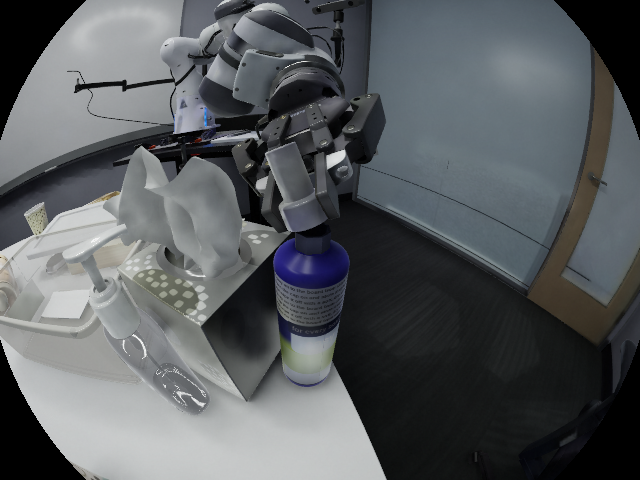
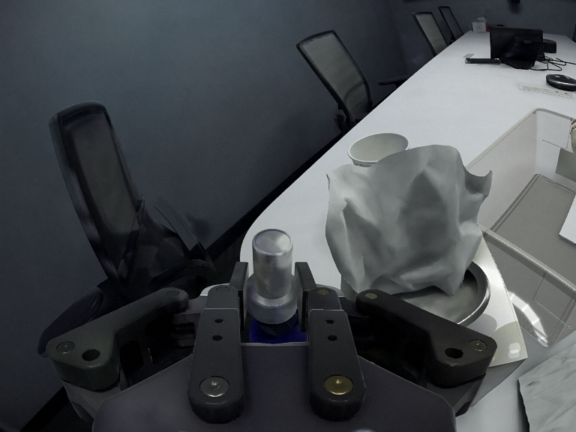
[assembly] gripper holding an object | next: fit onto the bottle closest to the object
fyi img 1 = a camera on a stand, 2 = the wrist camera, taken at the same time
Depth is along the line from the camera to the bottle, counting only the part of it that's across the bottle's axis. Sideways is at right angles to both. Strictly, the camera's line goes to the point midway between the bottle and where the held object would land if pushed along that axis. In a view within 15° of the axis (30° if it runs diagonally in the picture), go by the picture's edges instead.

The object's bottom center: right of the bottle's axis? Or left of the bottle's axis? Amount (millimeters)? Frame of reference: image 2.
right, 2.4 mm

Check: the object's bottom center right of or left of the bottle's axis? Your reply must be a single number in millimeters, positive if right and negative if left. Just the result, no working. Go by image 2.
2.4

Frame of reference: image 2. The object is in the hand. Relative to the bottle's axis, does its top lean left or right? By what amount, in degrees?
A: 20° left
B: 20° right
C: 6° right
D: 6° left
B

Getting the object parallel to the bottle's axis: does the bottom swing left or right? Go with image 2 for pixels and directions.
right
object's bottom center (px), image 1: (308,219)
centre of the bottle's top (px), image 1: (312,228)
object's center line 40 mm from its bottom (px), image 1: (283,157)
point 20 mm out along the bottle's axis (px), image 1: (313,198)
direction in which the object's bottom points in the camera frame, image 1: [0.33, 0.84, 0.44]
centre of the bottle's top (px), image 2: (272,309)
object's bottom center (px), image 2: (272,302)
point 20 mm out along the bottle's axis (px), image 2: (257,290)
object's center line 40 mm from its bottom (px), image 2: (272,251)
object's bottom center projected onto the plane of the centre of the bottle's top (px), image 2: (276,308)
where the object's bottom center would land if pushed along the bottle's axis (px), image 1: (308,228)

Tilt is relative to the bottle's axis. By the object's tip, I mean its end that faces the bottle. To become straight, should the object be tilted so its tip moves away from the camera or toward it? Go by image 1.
It should be tilted so its tip moves away from the camera.

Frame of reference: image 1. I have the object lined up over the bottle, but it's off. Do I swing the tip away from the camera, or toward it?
Away from the camera.
